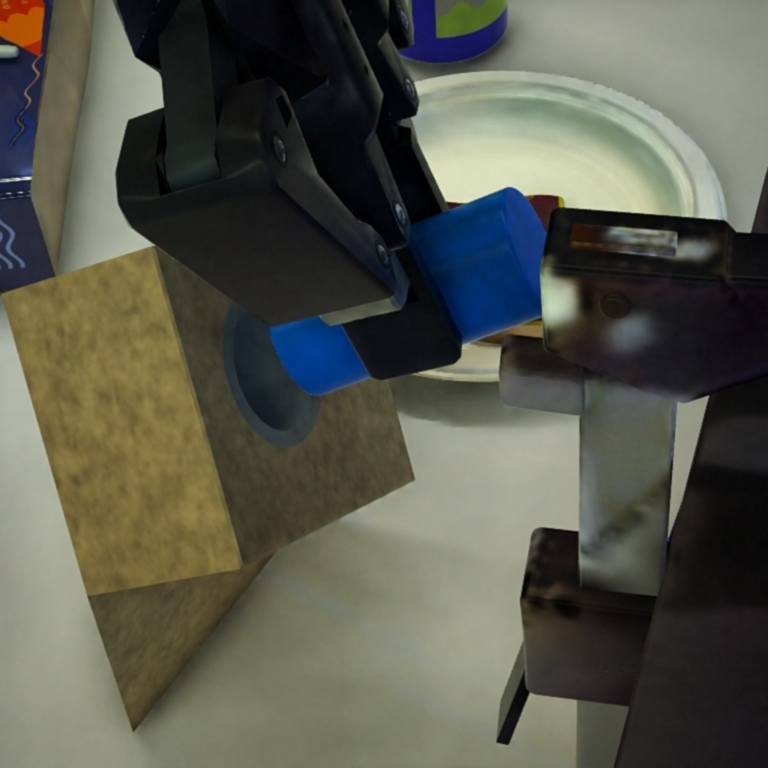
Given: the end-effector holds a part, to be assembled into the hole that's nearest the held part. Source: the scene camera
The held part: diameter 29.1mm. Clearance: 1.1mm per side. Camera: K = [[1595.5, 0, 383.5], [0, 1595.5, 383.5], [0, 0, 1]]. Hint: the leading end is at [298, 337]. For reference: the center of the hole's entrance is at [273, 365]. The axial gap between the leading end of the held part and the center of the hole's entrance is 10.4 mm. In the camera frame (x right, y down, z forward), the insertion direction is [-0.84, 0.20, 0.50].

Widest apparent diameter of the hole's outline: 132 px
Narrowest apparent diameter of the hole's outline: 74 px
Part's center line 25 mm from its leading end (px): [392, 301]
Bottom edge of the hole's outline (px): [290, 430]
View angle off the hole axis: 56°
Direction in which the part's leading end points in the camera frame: [-0.87, 0.31, 0.39]
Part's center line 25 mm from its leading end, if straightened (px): [389, 313]
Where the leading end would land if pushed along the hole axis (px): [262, 346]
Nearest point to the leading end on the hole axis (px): [309, 356]
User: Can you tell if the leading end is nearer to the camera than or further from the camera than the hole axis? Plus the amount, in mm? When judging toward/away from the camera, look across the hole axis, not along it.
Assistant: 2.7 mm nearer
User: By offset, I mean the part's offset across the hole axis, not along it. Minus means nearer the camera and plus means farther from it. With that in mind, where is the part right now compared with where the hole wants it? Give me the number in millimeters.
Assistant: -2.7 mm
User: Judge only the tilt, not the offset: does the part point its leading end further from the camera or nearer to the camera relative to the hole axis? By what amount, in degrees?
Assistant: 7° nearer
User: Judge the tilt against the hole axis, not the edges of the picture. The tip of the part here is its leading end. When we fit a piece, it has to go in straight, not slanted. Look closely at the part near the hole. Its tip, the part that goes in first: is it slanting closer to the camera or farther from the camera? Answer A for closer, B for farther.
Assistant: A
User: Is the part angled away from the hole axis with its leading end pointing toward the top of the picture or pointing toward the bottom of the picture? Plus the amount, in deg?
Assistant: 5° down
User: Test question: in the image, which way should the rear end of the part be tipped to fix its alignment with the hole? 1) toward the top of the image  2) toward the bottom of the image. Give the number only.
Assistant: 2
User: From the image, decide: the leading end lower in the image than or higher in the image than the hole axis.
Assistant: Higher
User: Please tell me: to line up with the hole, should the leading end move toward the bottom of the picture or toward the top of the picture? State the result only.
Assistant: Down
